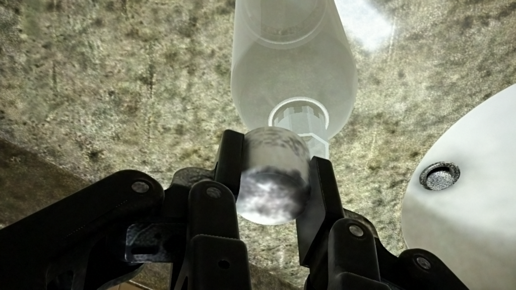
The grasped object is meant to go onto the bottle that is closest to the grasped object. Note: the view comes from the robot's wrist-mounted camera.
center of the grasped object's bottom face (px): (271, 157)
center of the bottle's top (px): (302, 153)
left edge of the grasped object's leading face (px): (234, 159)
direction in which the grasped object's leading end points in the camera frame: [0.07, -0.61, 0.79]
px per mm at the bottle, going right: 2.4
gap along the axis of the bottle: 16 mm
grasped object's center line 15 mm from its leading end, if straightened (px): (273, 186)

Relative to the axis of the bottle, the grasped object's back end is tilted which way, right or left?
left

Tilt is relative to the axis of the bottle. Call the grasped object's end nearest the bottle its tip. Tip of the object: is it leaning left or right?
Right.

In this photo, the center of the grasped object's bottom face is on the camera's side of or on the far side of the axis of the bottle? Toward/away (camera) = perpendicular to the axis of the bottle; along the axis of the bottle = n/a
camera's side

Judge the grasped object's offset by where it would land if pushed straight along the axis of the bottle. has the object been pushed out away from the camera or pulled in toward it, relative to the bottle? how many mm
pulled in toward the camera, 14 mm

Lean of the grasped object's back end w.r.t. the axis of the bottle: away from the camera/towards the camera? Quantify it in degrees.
2 degrees towards
